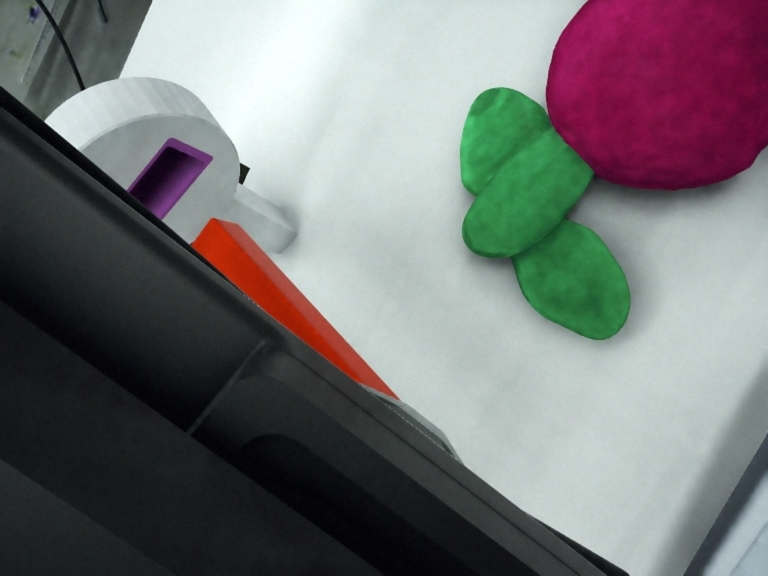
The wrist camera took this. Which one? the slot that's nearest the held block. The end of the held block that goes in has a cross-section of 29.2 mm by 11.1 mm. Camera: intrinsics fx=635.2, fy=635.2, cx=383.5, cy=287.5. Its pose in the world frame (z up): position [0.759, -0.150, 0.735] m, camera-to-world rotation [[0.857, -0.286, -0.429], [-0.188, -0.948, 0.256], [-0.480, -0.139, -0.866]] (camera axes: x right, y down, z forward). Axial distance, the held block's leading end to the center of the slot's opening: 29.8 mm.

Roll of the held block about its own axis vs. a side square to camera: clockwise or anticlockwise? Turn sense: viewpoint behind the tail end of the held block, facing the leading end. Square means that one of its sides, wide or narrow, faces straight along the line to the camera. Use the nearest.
anticlockwise
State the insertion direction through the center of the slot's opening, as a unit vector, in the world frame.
[-0.46, 0.89, 0.00]
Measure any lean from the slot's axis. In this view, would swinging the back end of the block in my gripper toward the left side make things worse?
No
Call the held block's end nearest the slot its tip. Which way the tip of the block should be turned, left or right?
It should be turned to the right.
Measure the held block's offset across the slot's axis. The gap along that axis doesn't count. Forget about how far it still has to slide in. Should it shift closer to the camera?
No
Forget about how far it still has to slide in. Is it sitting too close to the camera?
Yes
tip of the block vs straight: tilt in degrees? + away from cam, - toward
-2°
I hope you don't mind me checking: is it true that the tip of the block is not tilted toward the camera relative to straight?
No
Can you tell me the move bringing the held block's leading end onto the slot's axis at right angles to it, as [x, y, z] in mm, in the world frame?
[-1.6, -0.8, -3.2]
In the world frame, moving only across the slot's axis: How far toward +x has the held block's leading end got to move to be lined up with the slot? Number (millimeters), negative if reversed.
-1.6
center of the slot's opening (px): (152, 196)
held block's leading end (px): (193, 262)
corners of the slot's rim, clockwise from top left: (167, 144), (206, 162), (139, 242), (97, 231)
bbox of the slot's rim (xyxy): [97, 144, 206, 242]
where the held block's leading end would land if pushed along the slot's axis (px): (147, 188)
